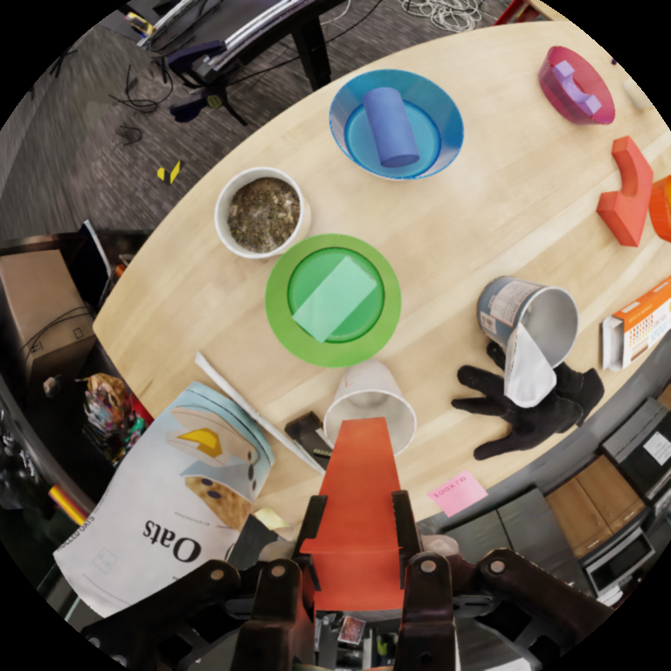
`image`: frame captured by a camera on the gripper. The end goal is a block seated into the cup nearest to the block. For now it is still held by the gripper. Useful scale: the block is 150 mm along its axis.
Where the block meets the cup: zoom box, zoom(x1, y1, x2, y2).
zoom(230, 360, 520, 650)
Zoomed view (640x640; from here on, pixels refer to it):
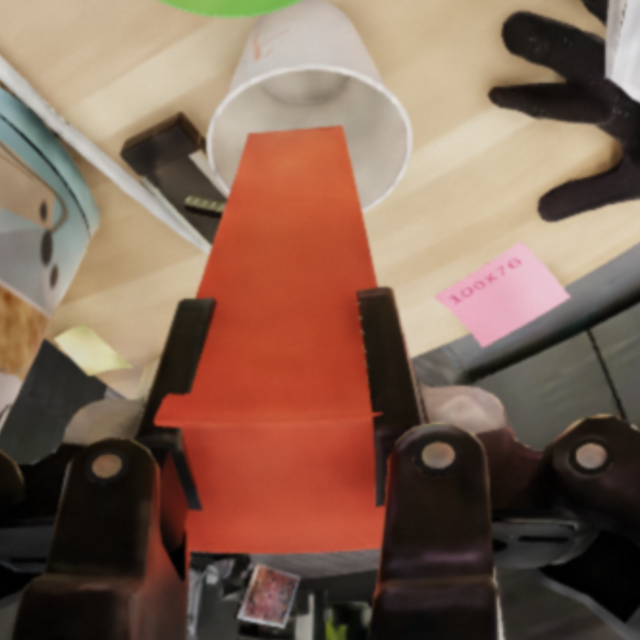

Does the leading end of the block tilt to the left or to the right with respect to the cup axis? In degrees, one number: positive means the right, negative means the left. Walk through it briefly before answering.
Leading end at x=299, y=174
50 mm back along its center line: x=297, y=233
If it were straight, that would be at x=300, y=272
The difference has a component of 1.7 px to the left
At about 3.31 px/mm, that's 1.7 / 3.31 = 0.5 mm
Its back end leans asin(0.5 / 50) = 1° that way, so its leading end points to the right
So: 1

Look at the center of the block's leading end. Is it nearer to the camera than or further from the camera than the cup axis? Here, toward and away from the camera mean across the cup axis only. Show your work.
Leading end at x=299, y=174, cup at x=309, y=154
Gap along the axis ≈ 5.8 mm
Pushed straight in, it lands at x=298, y=165
Its miss has a component of 10.5 px further from the camera
Scale that way ≈ 2.03 px/mm
Offset = 10.5 / 2.03 = 5.2 mm
So: Further

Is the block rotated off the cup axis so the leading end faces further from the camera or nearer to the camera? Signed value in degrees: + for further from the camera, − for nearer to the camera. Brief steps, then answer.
Leading end at x=299, y=174
50 mm back along its center line: x=297, y=233
If it were straight, that would be at x=300, y=272
The difference has a component of 33.6 px nearer to the camera
At about 2.17 px/mm, that's 33.6 / 2.17 = 15.5 mm
Its back end leans asin(15.5 / 50) = 18° that way, so its leading end points further from the camera
So: 18

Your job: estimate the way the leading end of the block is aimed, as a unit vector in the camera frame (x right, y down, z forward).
[0.11, 0.01, 0.99]
